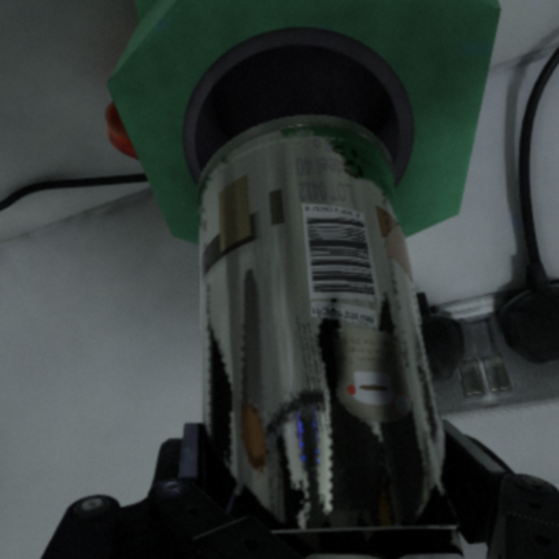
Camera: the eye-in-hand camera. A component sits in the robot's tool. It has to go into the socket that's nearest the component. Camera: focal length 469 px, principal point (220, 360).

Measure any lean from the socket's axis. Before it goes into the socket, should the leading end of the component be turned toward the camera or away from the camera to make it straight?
away

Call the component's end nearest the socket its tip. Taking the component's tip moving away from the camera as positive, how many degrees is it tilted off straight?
-10°

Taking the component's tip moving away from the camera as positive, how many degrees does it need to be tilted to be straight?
10°

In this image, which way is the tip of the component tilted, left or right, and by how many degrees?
Left, 11 degrees

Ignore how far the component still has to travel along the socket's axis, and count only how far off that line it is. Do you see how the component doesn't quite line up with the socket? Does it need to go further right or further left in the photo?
It needs to go further left.

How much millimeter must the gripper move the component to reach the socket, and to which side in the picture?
1.9 mm to the left

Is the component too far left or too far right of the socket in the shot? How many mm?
Right, 1.9 mm

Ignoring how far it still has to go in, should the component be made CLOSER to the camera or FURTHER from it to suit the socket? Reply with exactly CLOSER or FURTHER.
CLOSER

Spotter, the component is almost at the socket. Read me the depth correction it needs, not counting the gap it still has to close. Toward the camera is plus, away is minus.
+7.5 mm

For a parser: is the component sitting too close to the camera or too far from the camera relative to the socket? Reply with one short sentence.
It is too far from the camera.
